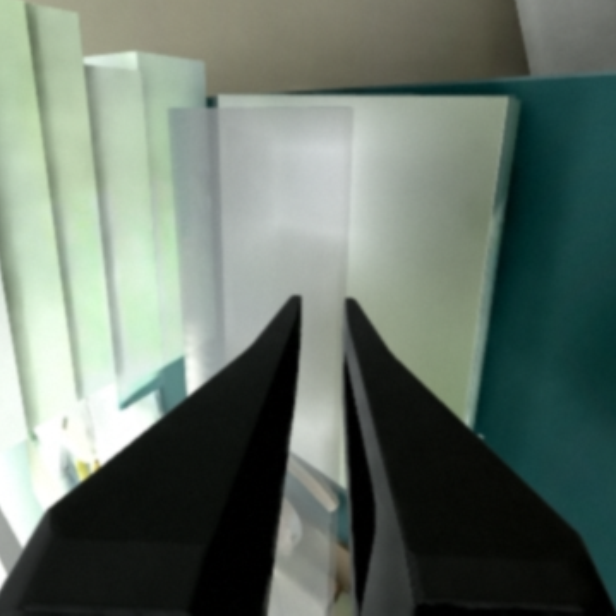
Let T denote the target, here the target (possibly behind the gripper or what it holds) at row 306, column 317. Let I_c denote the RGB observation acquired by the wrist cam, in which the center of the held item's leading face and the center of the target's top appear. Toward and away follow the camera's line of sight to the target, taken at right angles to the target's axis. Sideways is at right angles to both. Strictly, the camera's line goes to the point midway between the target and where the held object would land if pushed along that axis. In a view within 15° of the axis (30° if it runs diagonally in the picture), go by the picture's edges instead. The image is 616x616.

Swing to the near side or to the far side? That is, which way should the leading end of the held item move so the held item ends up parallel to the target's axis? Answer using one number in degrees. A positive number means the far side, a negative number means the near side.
15
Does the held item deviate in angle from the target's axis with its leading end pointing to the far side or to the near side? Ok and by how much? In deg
Near side, 15°
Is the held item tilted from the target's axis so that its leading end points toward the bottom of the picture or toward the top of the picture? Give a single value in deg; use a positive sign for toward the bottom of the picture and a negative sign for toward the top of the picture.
13
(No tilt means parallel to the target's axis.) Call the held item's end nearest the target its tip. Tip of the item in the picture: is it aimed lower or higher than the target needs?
lower
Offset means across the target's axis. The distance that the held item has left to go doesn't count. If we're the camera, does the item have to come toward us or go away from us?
toward us
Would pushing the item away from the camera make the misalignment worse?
Yes
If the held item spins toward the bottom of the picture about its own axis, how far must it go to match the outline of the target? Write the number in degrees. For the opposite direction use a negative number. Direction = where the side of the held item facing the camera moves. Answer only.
1
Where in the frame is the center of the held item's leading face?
[232, 357]
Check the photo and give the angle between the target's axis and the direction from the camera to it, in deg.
45°
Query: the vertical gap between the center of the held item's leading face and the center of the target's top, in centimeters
5.32 cm
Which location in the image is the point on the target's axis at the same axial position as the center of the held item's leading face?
[248, 350]
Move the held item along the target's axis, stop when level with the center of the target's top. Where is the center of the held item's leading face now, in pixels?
[301, 313]
